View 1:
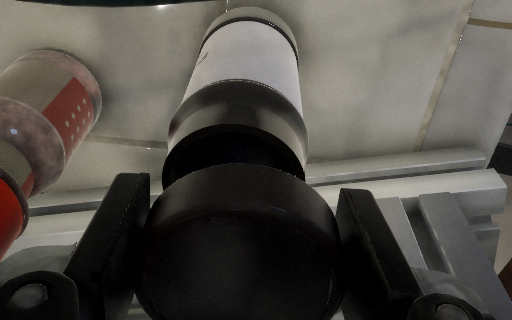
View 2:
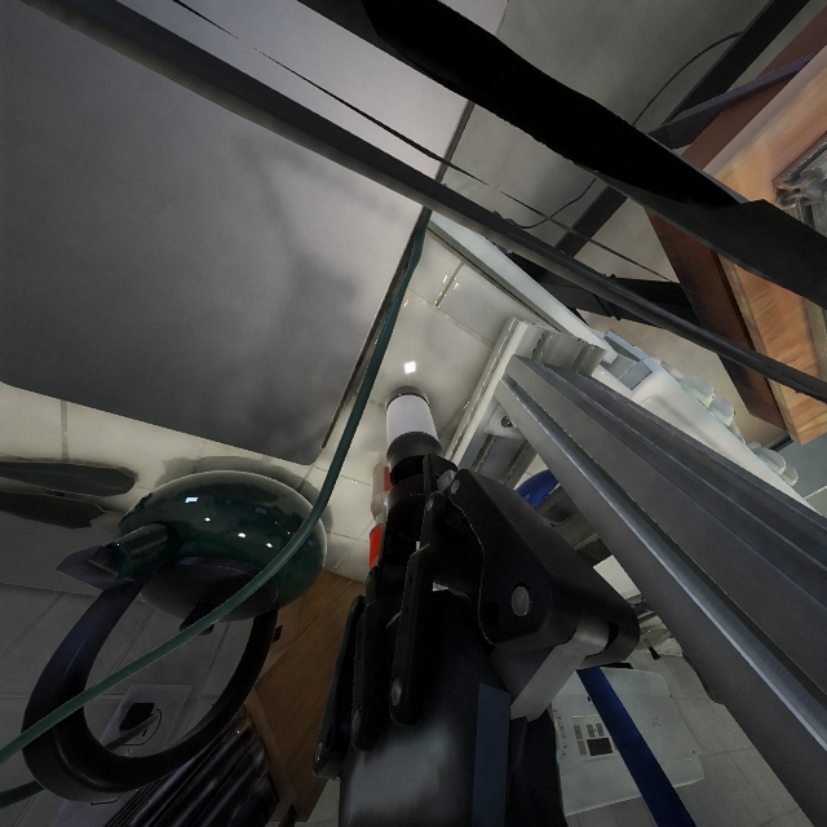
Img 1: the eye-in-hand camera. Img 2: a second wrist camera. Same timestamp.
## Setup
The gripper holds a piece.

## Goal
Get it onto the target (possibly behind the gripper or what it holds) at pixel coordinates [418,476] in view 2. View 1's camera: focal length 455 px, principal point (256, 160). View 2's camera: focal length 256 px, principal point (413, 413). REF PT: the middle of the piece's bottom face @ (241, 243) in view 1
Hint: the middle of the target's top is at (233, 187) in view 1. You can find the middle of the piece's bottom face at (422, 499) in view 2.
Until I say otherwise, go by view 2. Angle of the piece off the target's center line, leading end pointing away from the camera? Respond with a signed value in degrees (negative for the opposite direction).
1
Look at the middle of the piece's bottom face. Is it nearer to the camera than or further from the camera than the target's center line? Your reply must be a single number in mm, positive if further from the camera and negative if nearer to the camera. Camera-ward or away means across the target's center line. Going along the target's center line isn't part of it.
-3.8
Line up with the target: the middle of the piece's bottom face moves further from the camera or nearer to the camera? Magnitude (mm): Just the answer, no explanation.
3.8 mm further
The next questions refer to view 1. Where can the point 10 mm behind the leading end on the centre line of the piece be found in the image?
(239, 275)
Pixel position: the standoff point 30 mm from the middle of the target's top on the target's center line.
(224, 268)
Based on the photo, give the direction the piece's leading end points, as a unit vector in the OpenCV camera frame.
[0.01, -0.54, 0.84]
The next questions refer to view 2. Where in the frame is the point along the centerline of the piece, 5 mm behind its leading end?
(423, 506)
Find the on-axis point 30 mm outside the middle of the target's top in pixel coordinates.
(423, 512)
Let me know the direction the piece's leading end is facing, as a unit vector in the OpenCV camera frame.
[-0.10, -0.51, 0.85]
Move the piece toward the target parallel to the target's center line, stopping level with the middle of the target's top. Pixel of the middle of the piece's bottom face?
(418, 472)
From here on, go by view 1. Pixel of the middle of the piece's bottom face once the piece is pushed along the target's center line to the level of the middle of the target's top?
(245, 182)
